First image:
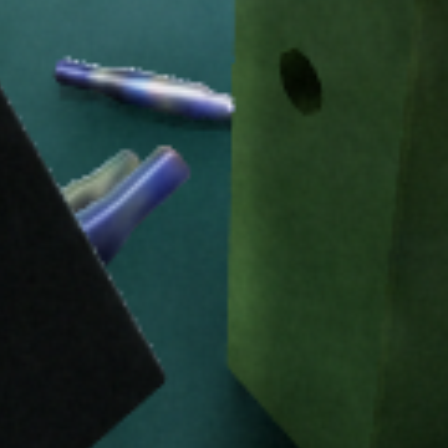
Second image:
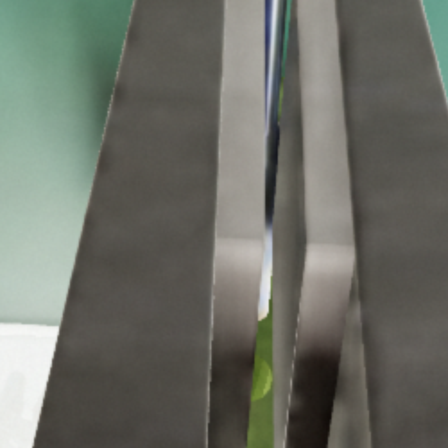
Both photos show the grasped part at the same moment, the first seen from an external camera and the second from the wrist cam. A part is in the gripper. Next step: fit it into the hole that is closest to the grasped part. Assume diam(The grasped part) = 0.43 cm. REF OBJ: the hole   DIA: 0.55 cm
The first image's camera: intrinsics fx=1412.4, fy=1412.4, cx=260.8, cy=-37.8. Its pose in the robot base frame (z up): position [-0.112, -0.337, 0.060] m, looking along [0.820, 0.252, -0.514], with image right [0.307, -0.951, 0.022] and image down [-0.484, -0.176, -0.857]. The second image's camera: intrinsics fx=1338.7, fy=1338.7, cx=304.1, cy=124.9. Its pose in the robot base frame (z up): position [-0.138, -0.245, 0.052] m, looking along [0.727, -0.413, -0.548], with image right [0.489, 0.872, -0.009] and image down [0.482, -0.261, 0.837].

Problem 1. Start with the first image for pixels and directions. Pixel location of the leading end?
(179, 158)

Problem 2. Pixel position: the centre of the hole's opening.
(300, 82)

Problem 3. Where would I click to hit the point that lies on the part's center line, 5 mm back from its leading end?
(127, 206)

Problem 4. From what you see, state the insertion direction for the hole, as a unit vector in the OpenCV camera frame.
[0.81, -0.28, 0.51]

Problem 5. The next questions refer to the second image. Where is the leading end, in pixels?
(251, 313)

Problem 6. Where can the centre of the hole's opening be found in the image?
(246, 377)

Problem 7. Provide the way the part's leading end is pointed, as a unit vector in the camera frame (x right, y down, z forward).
[-0.08, 0.85, 0.52]

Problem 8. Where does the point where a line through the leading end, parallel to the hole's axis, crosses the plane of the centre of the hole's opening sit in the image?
(241, 359)

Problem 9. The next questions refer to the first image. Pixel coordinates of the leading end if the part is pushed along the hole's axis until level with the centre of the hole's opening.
(304, 106)

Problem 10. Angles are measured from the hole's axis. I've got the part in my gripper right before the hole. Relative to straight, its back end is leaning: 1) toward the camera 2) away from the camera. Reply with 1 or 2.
2

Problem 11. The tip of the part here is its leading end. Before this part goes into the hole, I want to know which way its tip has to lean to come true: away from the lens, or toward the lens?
Away from the lens

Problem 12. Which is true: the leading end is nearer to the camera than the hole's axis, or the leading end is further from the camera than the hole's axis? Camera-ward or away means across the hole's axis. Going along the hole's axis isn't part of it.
further

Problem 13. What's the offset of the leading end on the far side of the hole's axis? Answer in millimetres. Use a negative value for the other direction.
0.9

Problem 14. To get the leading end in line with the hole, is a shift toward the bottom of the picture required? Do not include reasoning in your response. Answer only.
no

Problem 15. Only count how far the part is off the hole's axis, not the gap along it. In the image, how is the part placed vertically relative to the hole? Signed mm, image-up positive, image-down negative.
-1.8 mm

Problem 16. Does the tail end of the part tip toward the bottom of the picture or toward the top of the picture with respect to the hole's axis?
down

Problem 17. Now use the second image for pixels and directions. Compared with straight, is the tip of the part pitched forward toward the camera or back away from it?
The tip is pitched forward toward the camera.

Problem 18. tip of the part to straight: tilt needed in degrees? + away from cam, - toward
+24°
